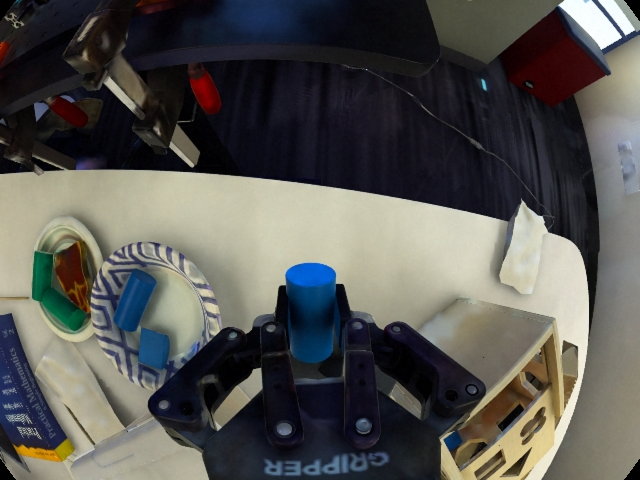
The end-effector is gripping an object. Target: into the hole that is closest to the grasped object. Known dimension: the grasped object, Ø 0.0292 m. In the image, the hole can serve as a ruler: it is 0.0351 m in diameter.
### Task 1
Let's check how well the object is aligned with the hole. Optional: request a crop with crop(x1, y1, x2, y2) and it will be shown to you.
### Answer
crop(210, 250, 380, 420)
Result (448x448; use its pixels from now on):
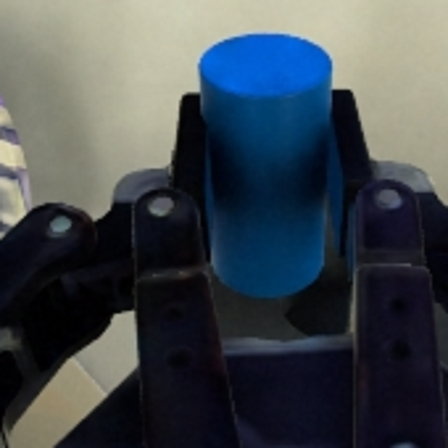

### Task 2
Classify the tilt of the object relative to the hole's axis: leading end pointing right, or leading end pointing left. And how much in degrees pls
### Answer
0°

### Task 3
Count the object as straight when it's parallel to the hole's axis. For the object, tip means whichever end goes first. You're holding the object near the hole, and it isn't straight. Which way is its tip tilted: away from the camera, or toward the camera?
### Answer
toward

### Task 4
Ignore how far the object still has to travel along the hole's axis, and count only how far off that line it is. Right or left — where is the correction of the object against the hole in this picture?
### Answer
Right

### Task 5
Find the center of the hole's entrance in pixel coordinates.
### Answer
(340, 292)

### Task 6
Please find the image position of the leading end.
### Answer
(267, 258)

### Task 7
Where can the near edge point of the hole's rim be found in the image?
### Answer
(341, 344)

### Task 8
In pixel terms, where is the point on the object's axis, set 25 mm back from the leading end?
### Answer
(266, 186)

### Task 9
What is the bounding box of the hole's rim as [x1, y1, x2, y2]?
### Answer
[278, 247, 402, 343]

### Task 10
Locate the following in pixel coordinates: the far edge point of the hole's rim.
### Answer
(339, 246)

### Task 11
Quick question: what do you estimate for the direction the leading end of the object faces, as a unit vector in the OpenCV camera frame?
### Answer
[-0.01, 0.93, 0.36]

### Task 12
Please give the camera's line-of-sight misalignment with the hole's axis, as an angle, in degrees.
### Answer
37°

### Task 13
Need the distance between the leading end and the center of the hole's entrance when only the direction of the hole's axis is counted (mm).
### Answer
16.5 mm

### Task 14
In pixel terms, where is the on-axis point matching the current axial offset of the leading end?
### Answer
(343, 256)

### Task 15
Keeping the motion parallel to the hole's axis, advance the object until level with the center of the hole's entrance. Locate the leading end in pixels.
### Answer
(268, 295)

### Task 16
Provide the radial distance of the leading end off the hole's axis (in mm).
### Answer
20.0 mm
